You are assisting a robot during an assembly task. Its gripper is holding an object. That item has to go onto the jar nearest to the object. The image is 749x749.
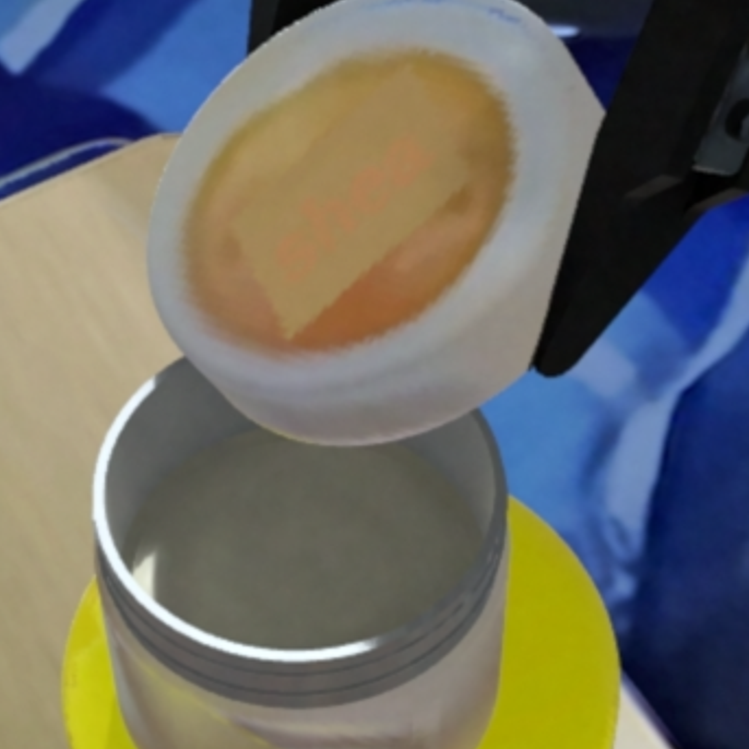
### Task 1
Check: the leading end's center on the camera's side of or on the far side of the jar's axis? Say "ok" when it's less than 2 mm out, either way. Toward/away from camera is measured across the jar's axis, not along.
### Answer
far side
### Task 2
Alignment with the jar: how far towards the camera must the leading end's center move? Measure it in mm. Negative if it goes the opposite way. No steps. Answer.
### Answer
25.8
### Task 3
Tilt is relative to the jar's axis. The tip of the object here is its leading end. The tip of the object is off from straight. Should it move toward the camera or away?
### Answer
toward
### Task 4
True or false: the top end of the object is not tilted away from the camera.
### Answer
True
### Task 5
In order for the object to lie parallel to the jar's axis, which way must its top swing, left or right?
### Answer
right
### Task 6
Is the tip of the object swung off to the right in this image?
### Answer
Yes.
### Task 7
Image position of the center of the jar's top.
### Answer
(298, 484)
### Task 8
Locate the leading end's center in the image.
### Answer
(400, 238)
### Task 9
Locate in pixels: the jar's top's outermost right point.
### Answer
(506, 481)
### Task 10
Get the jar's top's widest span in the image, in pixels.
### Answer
411
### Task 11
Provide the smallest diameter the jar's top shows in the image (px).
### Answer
334
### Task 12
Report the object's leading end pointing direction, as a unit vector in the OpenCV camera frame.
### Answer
[0.45, 0.42, 0.79]
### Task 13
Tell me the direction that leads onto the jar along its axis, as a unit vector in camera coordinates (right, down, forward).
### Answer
[0.02, 0.55, 0.84]
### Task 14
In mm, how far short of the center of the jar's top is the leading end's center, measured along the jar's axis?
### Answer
25.4 mm
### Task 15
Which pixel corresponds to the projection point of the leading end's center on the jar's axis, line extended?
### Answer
(293, 379)
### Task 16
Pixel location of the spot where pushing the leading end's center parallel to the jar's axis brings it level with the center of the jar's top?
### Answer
(399, 348)
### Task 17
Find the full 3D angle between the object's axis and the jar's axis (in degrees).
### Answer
26
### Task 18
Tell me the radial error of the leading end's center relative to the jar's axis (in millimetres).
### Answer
30.1
